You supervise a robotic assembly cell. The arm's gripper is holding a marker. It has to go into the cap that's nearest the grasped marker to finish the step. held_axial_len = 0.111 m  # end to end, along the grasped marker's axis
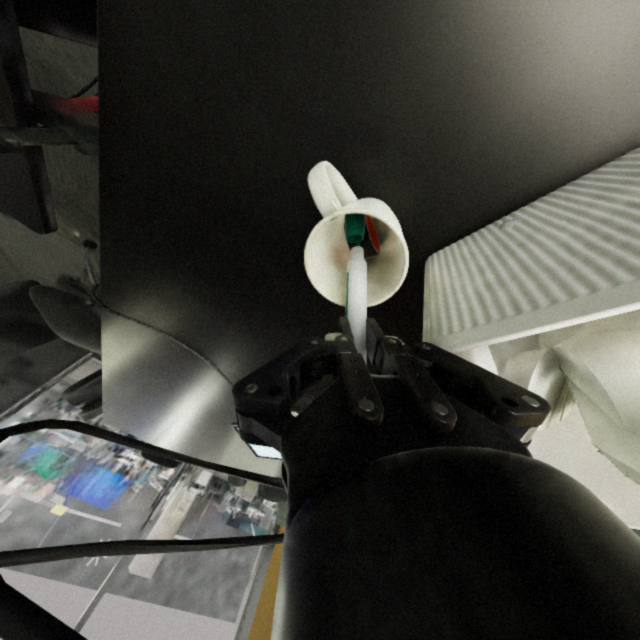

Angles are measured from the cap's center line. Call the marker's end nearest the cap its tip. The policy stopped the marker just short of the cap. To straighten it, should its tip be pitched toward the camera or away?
Its tip should be pitched toward the camera.
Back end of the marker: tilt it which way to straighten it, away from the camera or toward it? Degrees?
Away from the camera, 5.9°
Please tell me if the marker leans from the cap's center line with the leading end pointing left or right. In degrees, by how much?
left, 0.8°
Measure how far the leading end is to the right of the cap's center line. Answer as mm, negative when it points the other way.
2
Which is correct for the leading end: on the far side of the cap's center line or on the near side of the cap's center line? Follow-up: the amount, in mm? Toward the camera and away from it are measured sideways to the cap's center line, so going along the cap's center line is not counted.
far side, 2 mm
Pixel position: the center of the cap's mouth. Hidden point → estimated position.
x=354, y=238
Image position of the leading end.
x=357, y=242
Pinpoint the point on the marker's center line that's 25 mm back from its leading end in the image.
x=356, y=267
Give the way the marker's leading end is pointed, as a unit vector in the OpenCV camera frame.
[0.06, -0.97, 0.22]
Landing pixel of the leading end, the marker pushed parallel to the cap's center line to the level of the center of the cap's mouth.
x=357, y=239
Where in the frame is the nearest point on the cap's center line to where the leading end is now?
x=354, y=241
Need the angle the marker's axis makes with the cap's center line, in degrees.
6.0°
